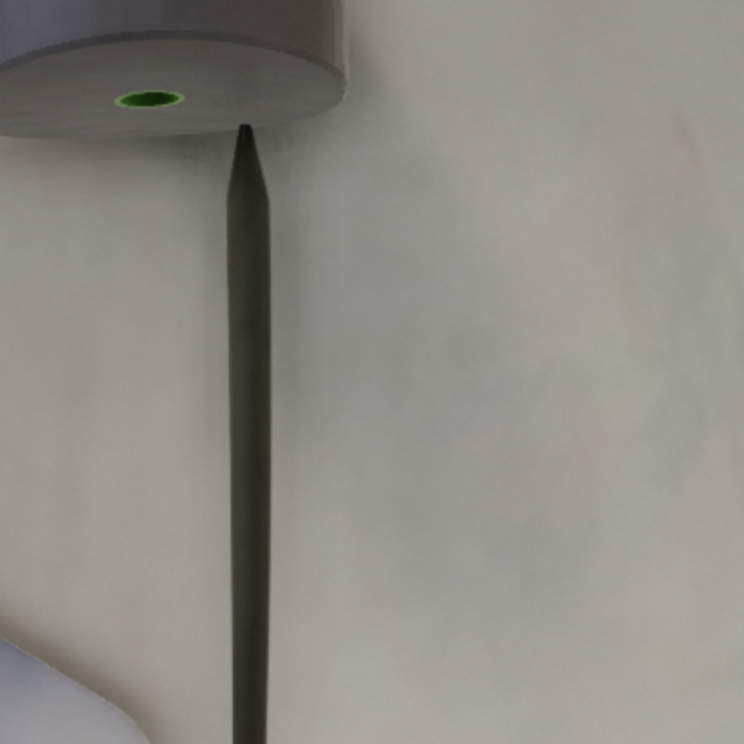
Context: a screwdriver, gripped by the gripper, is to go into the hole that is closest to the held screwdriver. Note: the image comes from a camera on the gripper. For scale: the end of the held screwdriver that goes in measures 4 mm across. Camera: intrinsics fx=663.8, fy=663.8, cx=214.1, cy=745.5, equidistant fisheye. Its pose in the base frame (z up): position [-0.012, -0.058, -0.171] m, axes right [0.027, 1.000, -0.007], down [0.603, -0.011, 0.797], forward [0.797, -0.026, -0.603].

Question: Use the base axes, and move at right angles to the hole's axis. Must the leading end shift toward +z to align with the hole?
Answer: yes

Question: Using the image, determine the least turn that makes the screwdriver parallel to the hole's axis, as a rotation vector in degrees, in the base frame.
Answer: [0, 6, 0]

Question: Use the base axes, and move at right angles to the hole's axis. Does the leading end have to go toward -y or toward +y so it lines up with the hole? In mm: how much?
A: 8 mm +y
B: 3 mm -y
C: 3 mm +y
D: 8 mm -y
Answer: D

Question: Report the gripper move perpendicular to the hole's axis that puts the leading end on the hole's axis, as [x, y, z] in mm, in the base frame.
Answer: [-0.4, -8.1, 1.6]

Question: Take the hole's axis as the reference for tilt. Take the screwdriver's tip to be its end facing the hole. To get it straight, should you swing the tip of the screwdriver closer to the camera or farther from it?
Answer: closer

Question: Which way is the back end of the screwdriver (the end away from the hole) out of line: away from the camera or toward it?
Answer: Toward it

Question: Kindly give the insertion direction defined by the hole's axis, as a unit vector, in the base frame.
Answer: [-0.97, 0.00, -0.23]

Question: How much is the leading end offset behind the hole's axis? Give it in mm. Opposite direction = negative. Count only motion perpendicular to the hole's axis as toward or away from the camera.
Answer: 1

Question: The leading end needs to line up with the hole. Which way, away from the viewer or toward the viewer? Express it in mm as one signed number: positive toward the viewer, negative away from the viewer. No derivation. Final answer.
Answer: 1

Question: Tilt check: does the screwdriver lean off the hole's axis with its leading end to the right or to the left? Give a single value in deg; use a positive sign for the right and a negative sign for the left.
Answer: 0.3
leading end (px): [245, 125]
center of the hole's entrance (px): [149, 99]
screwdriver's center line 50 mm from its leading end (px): [250, 623]
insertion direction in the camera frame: [-0.02, -0.77, -0.64]
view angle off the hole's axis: 73.8°
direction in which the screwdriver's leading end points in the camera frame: [-0.02, -0.83, -0.56]
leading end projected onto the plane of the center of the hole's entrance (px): [244, 100]
